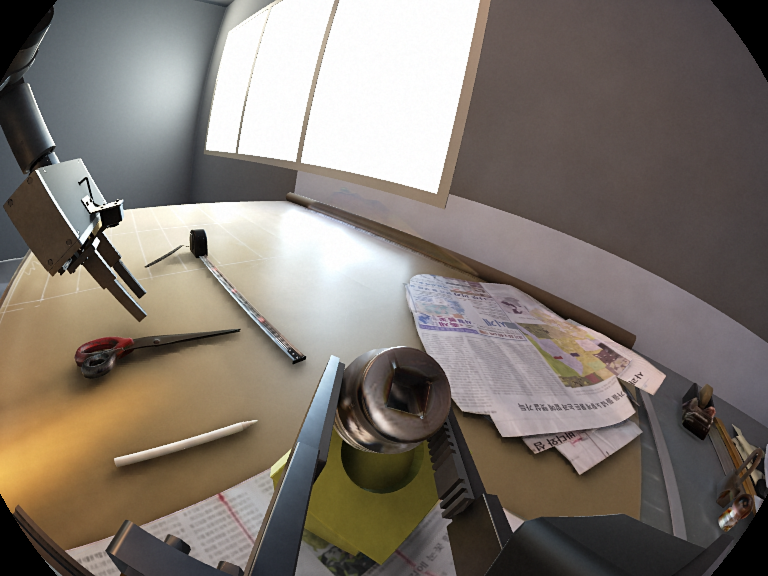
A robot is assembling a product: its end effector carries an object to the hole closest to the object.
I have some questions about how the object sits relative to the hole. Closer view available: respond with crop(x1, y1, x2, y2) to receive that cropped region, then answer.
crop(220, 230, 530, 540)
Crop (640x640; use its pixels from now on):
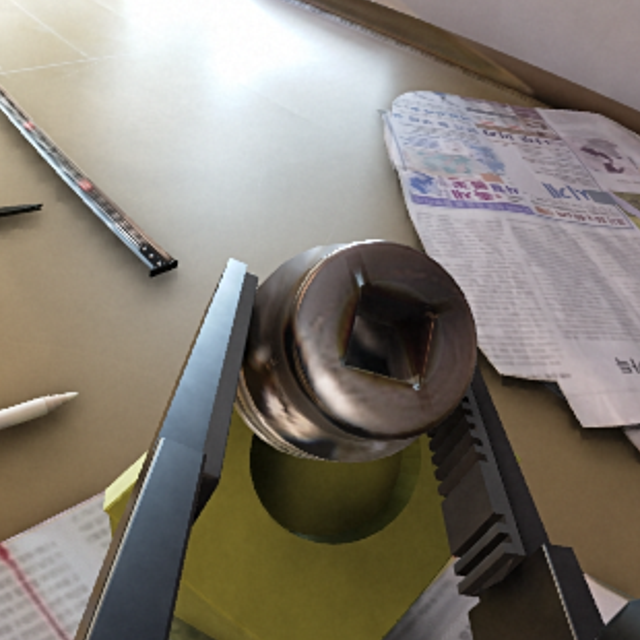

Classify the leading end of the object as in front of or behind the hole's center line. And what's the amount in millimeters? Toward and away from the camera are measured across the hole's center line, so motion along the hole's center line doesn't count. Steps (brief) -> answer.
Leading end at [319, 363], hole at [339, 458]
Gap along the axis ≈ 18.8 mm
Pushed straight in, it lands at [296, 368]
Its miss has a component of 44.8 px toward the viewer
Scale that way ≈ 3.87 px/mm
Offset = 44.8 / 3.87 = 11.6 mm
Answer: In front, 11.6 mm

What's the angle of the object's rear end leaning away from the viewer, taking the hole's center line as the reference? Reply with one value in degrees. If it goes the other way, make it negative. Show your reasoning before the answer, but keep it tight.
If it were straight, the object would be seen about 18° from end-on
It's seen about 19° from end-on
Its rear end leans 19 - 18 = 1° away from the viewer, so its leading end points toward the viewer
Answer: +1

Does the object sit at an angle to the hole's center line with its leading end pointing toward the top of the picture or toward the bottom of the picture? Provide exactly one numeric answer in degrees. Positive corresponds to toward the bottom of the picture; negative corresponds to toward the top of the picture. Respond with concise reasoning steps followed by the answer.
Leading end at [319, 363]
30 mm back along its center line: [372, 344]
If it were straight, that would be at [372, 350]
The difference has a component of 6.6 px toward the top of the picture
At about 5.55 px/mm, that's 6.6 / 5.55 = 1.2 mm
Its rear end leans asin(1.2 / 30) = 2° that way, so its leading end points toward the bottom of the picture
Answer: +2

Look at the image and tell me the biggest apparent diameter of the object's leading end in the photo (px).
191 px

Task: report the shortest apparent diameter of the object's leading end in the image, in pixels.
182 px

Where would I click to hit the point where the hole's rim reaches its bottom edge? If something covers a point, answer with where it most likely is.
[338, 544]

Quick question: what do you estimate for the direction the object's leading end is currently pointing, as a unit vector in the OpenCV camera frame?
[-0.34, 0.46, 0.82]

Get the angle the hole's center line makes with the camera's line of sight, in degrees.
20°

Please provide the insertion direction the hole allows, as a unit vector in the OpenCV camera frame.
[-0.34, 0.43, 0.84]

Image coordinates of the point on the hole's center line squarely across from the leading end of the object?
[368, 464]
